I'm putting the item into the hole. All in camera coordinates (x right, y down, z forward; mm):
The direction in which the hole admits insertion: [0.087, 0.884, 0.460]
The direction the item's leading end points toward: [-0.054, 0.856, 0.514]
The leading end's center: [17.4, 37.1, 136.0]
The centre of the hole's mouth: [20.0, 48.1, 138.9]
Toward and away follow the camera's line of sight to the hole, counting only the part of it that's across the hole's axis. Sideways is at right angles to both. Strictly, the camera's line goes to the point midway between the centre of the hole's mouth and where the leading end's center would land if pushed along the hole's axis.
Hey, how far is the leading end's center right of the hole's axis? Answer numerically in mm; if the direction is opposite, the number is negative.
-2
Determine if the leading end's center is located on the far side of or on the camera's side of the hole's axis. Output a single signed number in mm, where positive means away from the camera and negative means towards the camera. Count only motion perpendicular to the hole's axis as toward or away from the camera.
+2
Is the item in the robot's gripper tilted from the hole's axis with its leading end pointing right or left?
left
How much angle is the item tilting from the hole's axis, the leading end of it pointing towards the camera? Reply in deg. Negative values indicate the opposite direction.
-3
